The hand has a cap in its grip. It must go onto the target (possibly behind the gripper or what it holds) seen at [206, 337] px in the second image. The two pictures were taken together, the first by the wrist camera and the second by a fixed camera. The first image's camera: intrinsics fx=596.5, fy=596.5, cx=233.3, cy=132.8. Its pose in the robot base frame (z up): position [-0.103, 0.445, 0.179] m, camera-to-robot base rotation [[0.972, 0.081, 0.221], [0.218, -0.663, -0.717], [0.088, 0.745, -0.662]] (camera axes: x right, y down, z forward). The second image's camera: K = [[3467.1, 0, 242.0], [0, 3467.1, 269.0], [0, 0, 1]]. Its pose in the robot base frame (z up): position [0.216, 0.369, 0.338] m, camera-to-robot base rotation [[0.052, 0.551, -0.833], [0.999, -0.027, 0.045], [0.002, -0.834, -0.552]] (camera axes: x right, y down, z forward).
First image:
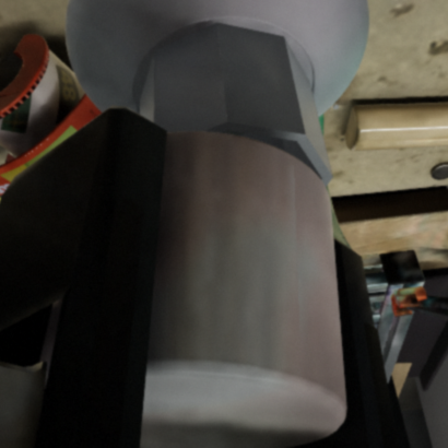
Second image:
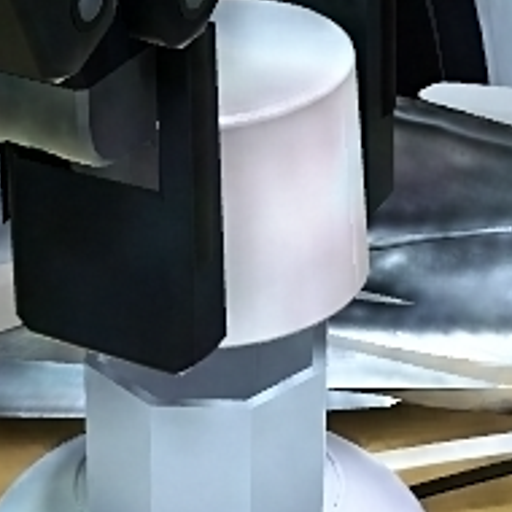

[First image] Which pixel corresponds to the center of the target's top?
(235, 188)
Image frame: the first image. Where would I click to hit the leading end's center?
(204, 208)
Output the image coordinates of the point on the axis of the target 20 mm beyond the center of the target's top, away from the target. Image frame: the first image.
(251, 327)
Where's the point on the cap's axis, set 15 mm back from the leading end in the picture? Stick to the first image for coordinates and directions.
(196, 321)
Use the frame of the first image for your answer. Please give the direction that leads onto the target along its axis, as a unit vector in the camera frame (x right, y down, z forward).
[-0.09, -0.74, 0.66]
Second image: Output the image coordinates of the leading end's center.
(216, 277)
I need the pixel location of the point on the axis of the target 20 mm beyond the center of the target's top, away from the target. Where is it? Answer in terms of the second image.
(206, 176)
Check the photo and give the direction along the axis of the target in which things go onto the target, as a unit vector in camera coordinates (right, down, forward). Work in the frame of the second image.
[0.00, 0.83, 0.55]
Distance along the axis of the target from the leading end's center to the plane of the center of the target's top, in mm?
4 mm
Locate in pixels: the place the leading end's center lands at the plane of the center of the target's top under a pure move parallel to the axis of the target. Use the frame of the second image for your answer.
(216, 311)
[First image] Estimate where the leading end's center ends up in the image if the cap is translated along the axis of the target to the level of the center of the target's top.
(202, 180)
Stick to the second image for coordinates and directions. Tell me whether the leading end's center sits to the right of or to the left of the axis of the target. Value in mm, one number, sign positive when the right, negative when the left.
1
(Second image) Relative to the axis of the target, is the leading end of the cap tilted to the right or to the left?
Right
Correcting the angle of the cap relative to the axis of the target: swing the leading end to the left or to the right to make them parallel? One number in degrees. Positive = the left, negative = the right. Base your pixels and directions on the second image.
4.5
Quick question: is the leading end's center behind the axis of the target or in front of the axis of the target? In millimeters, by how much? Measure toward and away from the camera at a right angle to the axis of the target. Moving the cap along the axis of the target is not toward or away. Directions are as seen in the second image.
5 mm behind
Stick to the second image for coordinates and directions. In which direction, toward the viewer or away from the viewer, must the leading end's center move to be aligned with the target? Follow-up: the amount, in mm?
5 mm toward
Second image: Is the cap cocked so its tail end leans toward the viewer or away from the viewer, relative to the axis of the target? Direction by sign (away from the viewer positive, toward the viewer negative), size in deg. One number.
6.1
